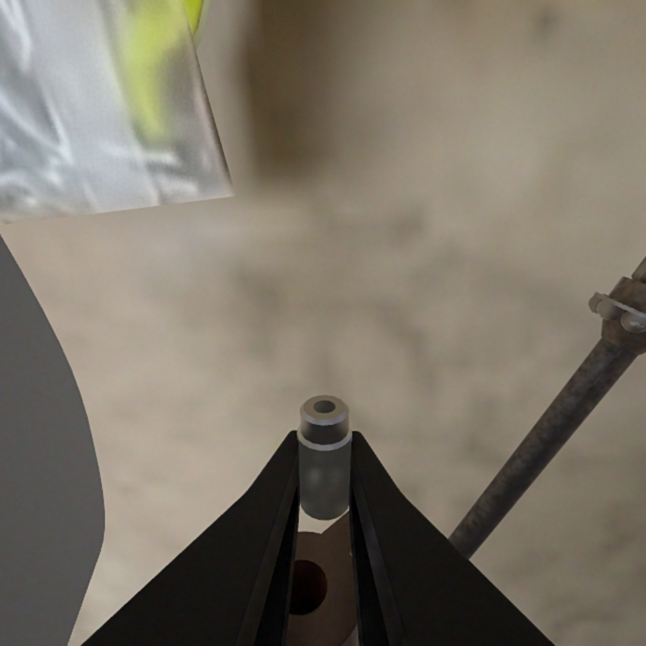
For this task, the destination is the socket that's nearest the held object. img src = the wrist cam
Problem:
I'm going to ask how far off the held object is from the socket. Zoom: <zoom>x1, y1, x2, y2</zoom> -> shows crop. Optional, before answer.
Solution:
<zoom>210, 336, 520, 646</zoom>
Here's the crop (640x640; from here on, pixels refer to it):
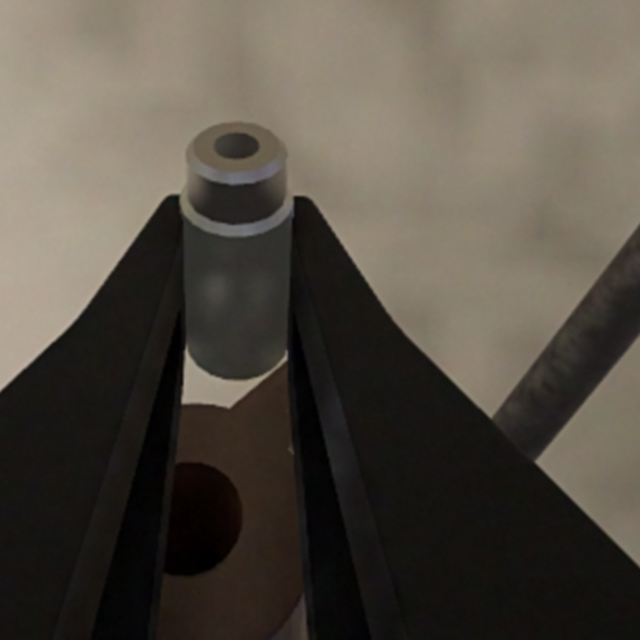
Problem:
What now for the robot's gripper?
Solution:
Swing the held object's tail end 2° away from the camera, pivoting on its leading end. Shift the held object 8.1 mm left and 3.5 mm toward the camera. Then slide it straight in.
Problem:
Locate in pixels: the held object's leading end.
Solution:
[237, 345]
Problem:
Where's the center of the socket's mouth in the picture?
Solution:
[187, 514]
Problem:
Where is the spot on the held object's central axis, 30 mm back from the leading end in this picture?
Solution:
[236, 171]
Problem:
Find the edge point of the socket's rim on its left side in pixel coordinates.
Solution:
[130, 518]
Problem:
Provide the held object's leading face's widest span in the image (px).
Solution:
97 px
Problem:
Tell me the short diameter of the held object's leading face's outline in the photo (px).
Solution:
80 px
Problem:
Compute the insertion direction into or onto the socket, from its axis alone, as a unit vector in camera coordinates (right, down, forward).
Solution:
[0.01, 0.95, 0.32]
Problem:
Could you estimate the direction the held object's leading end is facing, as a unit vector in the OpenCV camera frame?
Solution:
[0.00, 0.93, 0.36]
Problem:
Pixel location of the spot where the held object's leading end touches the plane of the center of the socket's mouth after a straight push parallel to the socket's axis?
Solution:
[238, 488]
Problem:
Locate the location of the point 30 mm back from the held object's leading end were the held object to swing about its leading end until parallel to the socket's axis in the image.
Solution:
[235, 166]
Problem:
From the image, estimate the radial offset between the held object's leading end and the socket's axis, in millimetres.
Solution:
8.8 mm
